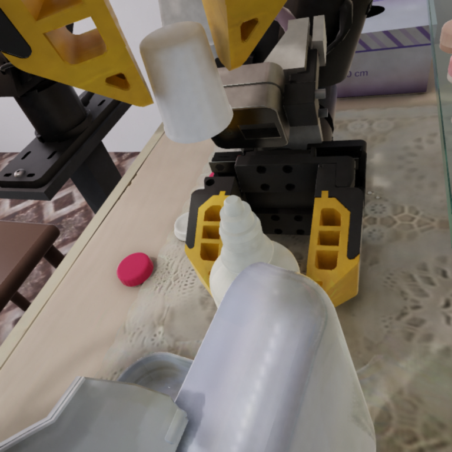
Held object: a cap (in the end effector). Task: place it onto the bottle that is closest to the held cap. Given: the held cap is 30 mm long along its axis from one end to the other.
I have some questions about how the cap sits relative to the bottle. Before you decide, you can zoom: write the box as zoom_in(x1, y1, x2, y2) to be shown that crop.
zoom_in(60, 50, 310, 300)
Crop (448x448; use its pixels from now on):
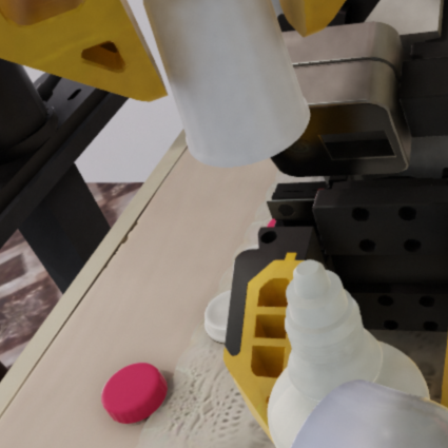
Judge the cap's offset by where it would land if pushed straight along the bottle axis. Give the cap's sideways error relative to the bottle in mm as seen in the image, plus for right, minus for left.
-2.9 mm
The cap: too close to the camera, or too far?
Too far
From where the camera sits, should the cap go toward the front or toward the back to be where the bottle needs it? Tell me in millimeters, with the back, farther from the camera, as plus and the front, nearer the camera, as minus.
-8.7 mm
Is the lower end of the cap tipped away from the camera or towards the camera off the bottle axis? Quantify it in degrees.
1° away
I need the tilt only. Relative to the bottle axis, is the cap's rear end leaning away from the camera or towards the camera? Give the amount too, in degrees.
1° towards
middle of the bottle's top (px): [307, 267]
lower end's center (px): [249, 130]
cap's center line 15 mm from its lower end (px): [225, 58]
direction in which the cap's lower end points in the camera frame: [0.23, 0.67, 0.70]
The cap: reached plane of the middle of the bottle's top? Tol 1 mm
no
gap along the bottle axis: 30.6 mm
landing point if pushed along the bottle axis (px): [287, 247]
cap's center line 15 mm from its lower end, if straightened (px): [225, 57]
